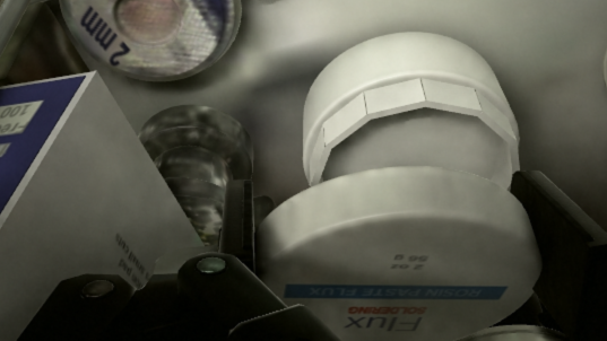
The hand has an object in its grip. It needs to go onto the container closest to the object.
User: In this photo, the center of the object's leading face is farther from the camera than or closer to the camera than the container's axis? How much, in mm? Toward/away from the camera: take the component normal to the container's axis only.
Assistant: 13 mm closer

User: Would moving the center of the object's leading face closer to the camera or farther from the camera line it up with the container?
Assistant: farther

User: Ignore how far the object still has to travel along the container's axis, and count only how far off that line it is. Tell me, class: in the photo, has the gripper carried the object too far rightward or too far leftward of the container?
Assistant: It has carried it too far leftward.

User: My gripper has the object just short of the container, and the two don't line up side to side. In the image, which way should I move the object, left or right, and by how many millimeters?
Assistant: Right, 10 mm

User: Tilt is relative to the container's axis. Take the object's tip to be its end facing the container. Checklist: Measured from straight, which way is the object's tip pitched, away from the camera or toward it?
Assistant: The tip is pitched 8° toward the camera.

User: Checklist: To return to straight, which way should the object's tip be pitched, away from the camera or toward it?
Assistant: The tip should be pitched 8° away from the camera.

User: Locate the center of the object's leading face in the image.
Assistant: (385, 247)

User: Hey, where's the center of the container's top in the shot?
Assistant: (415, 182)

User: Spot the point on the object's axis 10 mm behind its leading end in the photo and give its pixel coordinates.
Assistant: (392, 286)

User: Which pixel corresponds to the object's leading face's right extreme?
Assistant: (528, 225)

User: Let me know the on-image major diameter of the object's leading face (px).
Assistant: 282

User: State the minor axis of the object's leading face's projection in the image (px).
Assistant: 143

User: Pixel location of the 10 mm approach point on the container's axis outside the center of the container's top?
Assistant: (420, 209)

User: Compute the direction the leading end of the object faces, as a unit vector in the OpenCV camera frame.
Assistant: [-0.03, -0.76, 0.65]

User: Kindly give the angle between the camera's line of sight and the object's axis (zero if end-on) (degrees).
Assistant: 60

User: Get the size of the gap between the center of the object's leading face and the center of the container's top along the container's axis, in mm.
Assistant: 31

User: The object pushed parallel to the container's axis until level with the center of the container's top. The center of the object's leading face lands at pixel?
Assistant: (371, 155)
